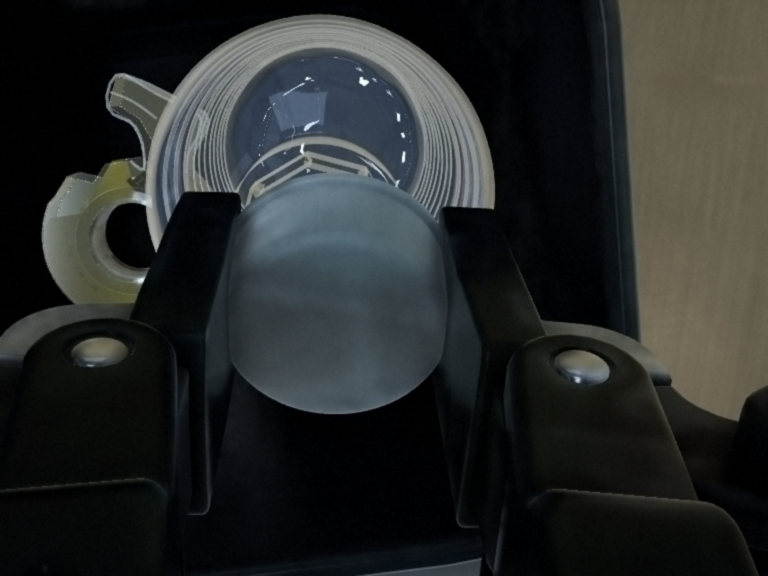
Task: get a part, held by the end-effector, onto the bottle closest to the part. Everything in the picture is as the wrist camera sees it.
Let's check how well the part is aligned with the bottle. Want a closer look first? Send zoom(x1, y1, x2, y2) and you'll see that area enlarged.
zoom(160, 30, 570, 440)
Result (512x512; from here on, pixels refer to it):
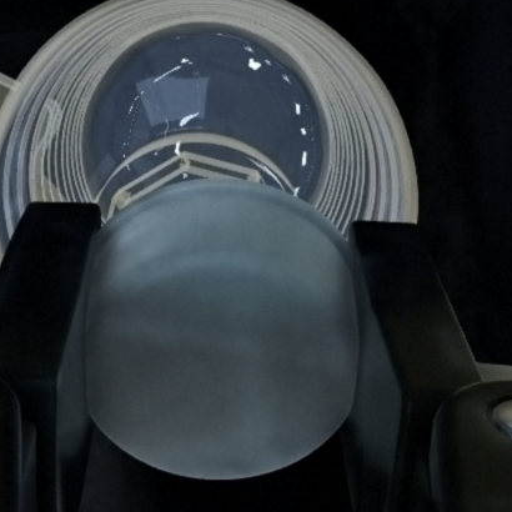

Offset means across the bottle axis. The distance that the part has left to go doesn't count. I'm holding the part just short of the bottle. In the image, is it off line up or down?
down

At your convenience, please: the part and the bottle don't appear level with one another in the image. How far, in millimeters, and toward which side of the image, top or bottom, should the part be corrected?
Toward the top, 3.1 mm

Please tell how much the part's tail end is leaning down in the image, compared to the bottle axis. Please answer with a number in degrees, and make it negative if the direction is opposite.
23

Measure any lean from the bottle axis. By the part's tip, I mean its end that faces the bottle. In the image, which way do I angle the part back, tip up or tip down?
Tip down

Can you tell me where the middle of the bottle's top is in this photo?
(197,261)

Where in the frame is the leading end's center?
(220,303)

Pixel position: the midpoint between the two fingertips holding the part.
(218,298)

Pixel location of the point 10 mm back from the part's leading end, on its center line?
(219,364)

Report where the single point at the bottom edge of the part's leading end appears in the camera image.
(222,413)

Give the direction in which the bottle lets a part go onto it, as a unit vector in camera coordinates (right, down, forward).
[-0.06, -0.22, 0.97]

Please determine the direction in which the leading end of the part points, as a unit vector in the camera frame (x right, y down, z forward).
[-0.03, -0.59, 0.81]

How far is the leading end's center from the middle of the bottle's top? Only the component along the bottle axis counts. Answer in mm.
Unclear from nearly end-on: probably 1 to 15 mm. A side view would help.

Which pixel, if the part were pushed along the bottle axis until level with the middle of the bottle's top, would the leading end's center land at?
(220,290)
